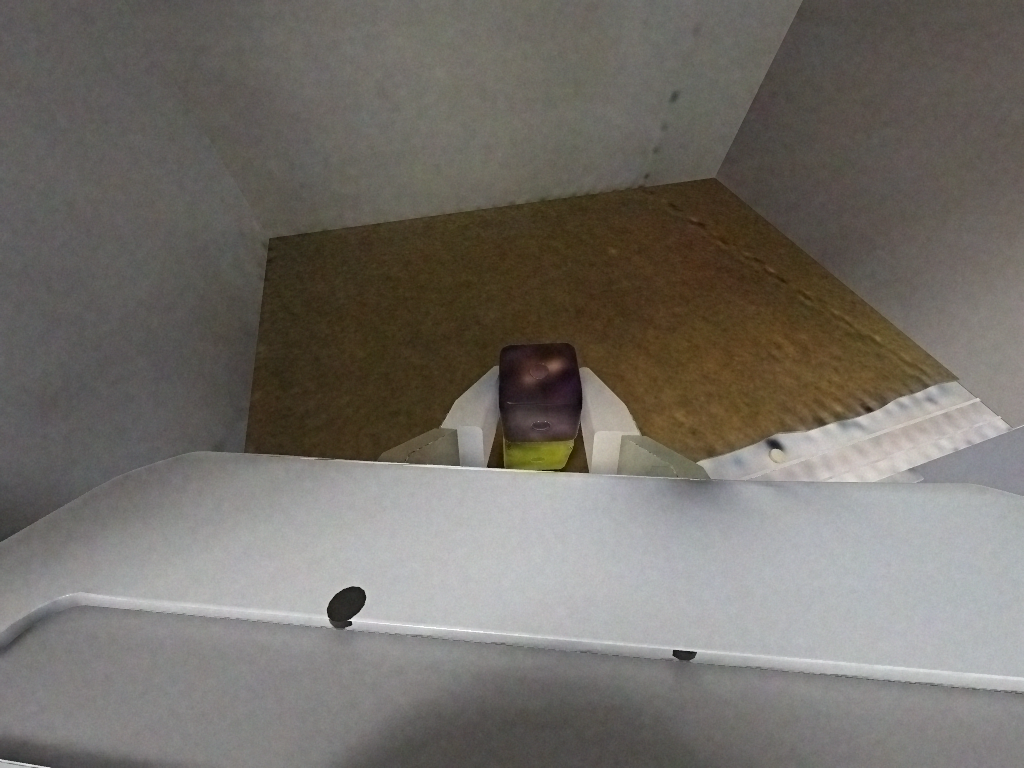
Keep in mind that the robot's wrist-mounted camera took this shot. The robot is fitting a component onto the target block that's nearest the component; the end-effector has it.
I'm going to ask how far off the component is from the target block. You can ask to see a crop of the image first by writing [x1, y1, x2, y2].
[480, 340, 610, 470]
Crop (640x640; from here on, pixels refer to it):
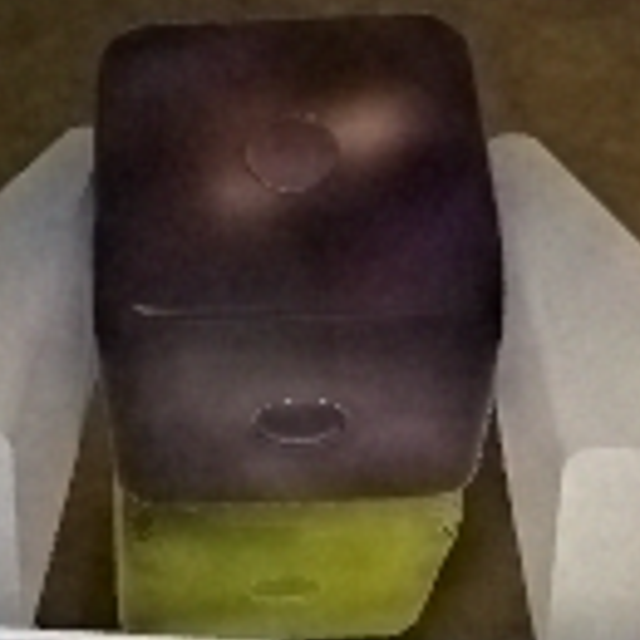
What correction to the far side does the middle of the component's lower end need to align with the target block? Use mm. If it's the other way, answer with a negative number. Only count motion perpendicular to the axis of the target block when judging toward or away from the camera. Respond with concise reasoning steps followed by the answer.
Bottom at (286, 361), target block at (281, 372)
Gap along the axis ≈ 2.3 mm
Pushed straight on, it lands at (284, 372)
Its miss has a component of 1.1 px to the far side
Scale that way ≈ 8.28 px/mm
Offset = 1.1 / 8.28 = 0.1 mm
Answer: -0.1
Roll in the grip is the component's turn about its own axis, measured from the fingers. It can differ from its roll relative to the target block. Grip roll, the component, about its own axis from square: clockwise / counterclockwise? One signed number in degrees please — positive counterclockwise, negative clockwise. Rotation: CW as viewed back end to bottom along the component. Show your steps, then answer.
Across its bottom, its midline runs from (122, 368) to (451, 355)
Square in the fingers, that would run from (122, 355) to (452, 368)
So it's rolled about 5° counterclockwise
Answer: 5
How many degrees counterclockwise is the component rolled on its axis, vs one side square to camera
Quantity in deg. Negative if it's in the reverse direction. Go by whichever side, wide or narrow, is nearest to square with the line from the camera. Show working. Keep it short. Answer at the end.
Across its bottom, its midline runs from (122, 368) to (451, 355)
Square to the camera, that would run from (122, 356) to (452, 366)
So it's rolled about 5° counterclockwise
Answer: 5
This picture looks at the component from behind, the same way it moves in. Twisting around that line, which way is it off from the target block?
Clockwise.
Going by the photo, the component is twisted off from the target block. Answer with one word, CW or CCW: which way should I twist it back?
CCW
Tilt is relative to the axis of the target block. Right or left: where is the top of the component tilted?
left
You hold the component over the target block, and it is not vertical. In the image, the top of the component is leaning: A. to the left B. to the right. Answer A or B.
A
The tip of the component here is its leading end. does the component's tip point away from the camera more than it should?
no
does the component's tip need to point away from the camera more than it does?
yes
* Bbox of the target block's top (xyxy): [118, 234, 460, 525]
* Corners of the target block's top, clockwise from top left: (118, 243), (417, 234), (460, 514), (129, 525)
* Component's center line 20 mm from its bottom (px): (288, 252)
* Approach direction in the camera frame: [-0.02, 0.55, 0.83]
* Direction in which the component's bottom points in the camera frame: [0.05, 0.59, 0.80]
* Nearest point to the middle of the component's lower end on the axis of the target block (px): (282, 362)
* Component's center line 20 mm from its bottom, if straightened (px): (303, 261)
